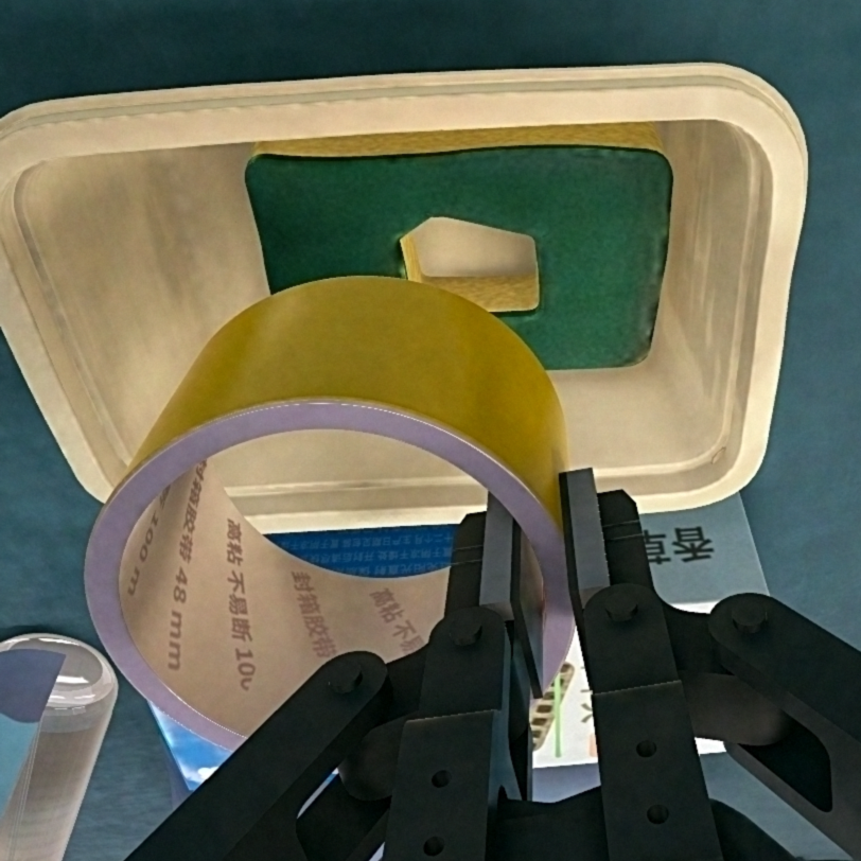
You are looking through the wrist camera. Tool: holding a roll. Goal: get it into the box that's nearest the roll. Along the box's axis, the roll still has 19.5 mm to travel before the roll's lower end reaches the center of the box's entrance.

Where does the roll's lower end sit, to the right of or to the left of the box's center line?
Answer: Left

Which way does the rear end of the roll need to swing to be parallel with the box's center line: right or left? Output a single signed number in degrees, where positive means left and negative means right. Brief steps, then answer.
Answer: Leading end at x=378, y=449
50 mm back along its center line: x=341, y=599
If it were straight, that would be at x=355, y=629
The difference has a component of 16.7 px left
At about 5.35 px/mm, that's 16.7 / 5.35 = 3.1 mm
Its rear end leans asin(3.1 / 50) = 4° that way, so its leading end points right
=> -4

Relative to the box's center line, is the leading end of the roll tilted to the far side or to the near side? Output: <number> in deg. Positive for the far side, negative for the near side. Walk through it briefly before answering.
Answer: Leading end at x=378, y=449
50 mm back along its center line: x=341, y=599
If it were straight, that would be at x=355, y=629
The difference has a component of 25.6 px to the near side
At about 3.29 px/mm, that's 25.6 / 3.29 = 7.8 mm
Its rear end leans asin(7.8 / 50) = 9° that way, so its leading end points to the far side
=> +9

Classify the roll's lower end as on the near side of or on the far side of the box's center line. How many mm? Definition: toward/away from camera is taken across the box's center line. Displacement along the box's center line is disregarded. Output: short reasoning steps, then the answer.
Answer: Leading end at x=378, y=449, box at x=409, y=347
Gap along the axis ≈ 19.5 mm
Pushed straight in, it lands at x=385, y=396
Its miss has a component of 51.7 px to the far side
Scale that way ≈ 3.17 px/mm
Offset = 51.7 / 3.17 = 16.3 mm
=> Far side, 16.3 mm

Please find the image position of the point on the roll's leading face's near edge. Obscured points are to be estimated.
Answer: x=400, y=275

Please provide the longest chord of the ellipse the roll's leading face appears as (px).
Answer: 387 px

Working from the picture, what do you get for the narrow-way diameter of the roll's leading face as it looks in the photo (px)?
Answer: 319 px

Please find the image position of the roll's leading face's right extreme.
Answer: x=567, y=475

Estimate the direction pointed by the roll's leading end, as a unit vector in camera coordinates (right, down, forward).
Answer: [-0.02, -0.47, 0.88]

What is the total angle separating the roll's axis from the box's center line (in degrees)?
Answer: 10°
